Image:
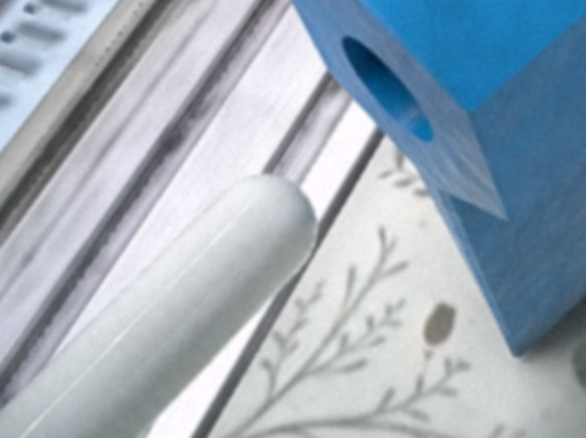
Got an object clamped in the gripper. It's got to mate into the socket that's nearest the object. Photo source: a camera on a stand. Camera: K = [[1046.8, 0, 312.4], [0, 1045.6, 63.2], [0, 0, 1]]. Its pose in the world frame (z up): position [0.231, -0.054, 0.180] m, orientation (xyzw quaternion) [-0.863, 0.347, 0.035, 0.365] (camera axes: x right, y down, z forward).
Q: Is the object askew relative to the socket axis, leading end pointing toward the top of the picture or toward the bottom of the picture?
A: Up

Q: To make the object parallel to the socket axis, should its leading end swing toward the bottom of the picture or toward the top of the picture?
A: Down

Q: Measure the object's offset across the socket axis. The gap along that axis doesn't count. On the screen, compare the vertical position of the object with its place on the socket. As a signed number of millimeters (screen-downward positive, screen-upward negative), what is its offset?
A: +3 mm

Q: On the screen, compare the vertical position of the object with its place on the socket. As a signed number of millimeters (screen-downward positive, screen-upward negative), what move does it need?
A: -3 mm

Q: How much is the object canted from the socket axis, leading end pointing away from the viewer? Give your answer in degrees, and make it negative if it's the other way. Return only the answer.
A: -6

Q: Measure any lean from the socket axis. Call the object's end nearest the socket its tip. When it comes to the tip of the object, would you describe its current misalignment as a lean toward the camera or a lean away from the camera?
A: Toward

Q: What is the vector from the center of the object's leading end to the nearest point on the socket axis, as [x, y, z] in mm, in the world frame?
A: [0.0, 2.0, 1.7]

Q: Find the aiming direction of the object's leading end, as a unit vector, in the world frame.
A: [0.99, 0.01, 0.13]

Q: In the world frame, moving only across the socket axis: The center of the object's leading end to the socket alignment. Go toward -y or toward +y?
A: +y

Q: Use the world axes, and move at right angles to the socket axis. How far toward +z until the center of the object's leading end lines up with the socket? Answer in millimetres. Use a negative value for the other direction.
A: 2
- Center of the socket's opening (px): [386, 89]
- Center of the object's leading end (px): [301, 189]
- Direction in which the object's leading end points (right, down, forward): [0.70, -0.70, 0.10]
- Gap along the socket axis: 16 mm
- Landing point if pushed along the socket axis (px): [400, 105]
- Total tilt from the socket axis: 8 degrees
